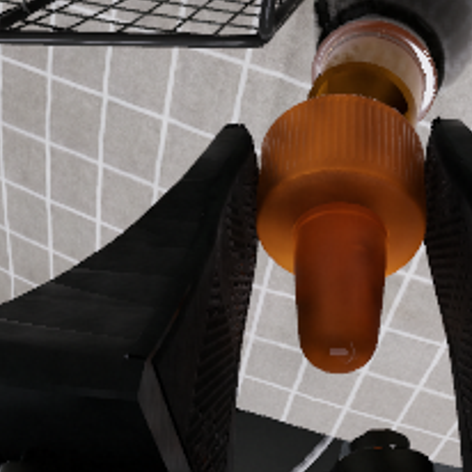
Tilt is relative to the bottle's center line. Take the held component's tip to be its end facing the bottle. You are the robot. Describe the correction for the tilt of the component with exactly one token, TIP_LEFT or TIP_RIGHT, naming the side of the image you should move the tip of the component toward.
TIP_RIGHT

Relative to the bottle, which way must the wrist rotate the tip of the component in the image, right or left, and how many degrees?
Right, 12 degrees

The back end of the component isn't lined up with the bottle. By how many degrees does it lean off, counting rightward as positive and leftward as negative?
+12°

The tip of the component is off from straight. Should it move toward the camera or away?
away

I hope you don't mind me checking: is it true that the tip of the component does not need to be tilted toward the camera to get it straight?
Yes
